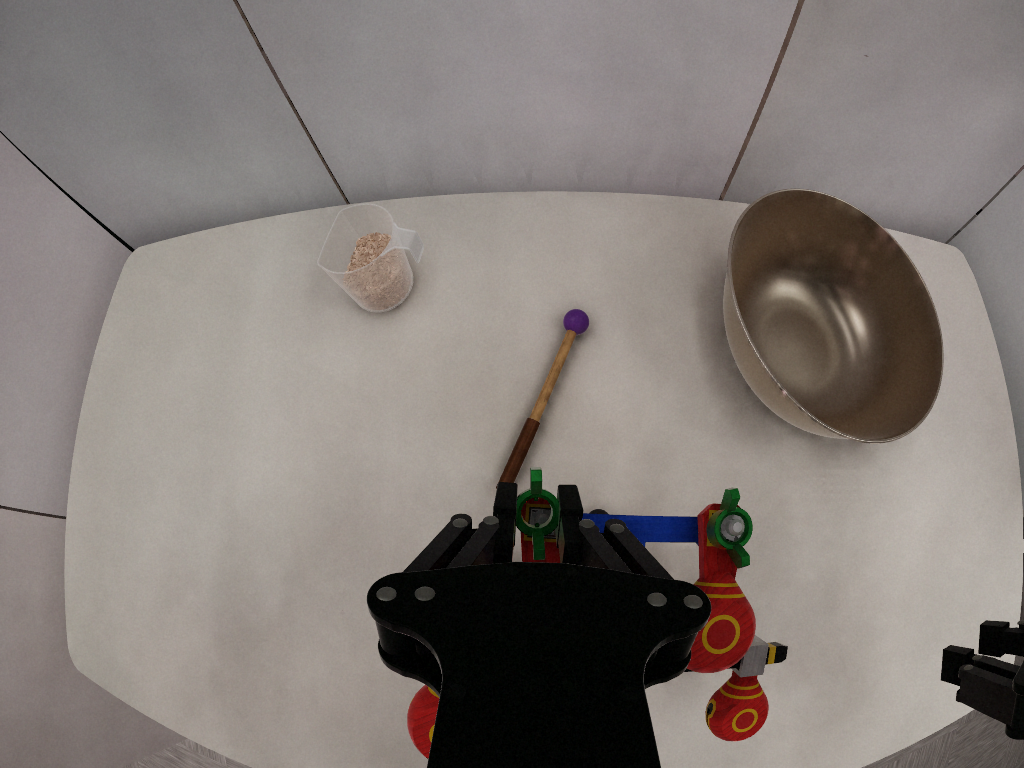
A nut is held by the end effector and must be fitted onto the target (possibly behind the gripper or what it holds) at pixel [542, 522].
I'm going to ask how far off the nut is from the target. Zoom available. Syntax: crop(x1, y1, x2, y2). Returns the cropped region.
crop(490, 460, 590, 560)
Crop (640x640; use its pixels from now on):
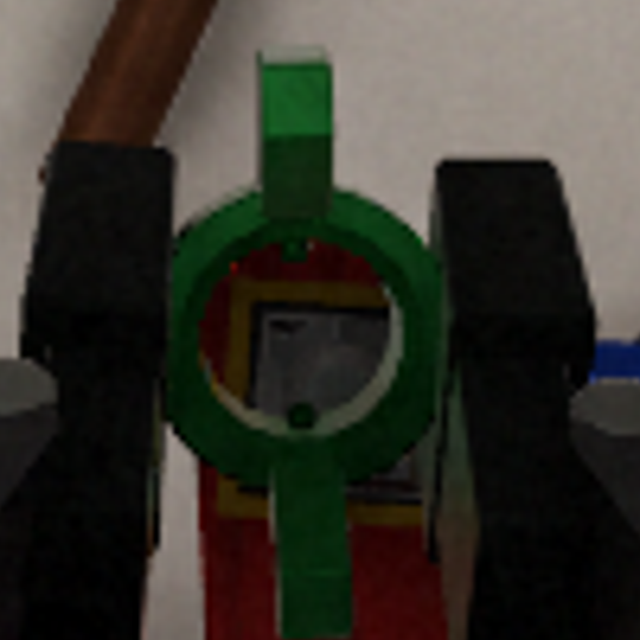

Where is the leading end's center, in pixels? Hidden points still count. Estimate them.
(294, 322)

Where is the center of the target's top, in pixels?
(338, 399)

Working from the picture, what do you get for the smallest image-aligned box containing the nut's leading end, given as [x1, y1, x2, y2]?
[146, 176, 441, 466]

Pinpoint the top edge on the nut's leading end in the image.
(293, 175)

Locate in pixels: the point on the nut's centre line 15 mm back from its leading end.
(304, 349)

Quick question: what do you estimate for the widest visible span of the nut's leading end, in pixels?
297 px

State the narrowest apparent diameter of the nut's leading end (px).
289 px

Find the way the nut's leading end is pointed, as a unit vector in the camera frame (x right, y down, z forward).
[0.01, 0.18, 0.98]

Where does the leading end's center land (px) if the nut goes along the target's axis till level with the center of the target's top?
(294, 322)

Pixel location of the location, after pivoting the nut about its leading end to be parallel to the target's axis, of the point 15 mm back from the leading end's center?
(289, 315)

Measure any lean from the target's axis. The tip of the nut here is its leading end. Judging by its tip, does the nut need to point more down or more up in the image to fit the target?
down

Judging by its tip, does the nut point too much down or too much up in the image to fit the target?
up

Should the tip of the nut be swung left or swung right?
It should be swung right.

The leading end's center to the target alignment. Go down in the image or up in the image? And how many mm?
Down, 5 mm
